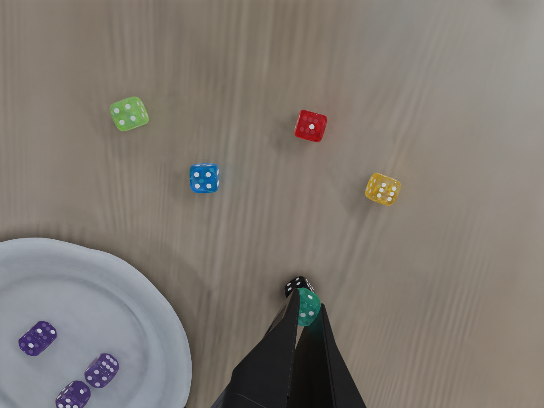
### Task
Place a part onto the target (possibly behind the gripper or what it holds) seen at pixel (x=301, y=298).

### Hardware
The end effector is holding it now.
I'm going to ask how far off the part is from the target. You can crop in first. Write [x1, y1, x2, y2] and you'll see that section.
[240, 240, 340, 340]
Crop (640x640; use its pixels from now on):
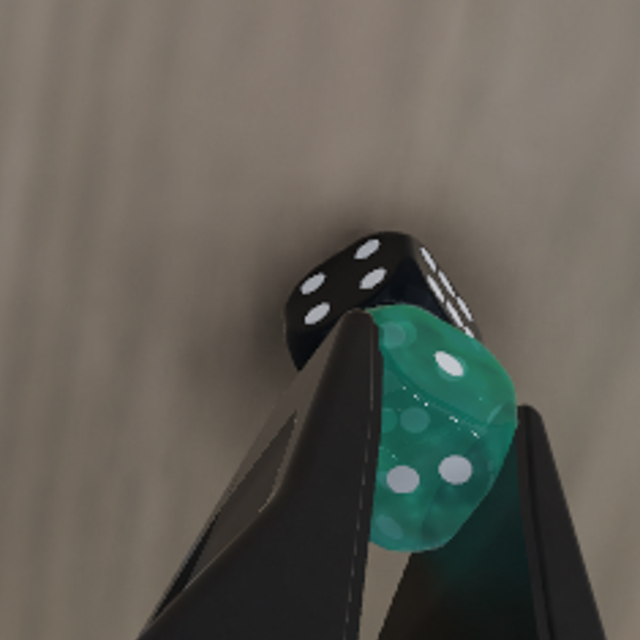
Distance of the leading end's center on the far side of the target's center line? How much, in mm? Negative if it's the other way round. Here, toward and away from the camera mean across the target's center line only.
-5
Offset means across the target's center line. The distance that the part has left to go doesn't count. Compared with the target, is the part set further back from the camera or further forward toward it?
Further forward
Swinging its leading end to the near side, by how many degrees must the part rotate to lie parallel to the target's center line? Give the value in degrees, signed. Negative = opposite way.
-4
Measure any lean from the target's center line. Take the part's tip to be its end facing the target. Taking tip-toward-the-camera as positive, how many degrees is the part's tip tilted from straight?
4 degrees
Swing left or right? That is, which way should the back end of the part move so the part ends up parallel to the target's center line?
right
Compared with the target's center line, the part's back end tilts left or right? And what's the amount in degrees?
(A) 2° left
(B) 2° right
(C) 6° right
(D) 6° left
D
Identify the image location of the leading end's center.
(402, 377)
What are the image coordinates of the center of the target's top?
(392, 377)
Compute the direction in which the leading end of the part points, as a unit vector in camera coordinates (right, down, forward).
[0.07, -0.34, 0.94]
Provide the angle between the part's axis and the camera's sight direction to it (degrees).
33
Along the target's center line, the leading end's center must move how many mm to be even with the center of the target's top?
9 mm
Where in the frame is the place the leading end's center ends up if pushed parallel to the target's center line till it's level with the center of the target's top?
(392, 324)
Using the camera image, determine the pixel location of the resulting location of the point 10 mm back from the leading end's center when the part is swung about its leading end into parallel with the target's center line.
(414, 438)
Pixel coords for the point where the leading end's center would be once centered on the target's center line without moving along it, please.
(402, 431)
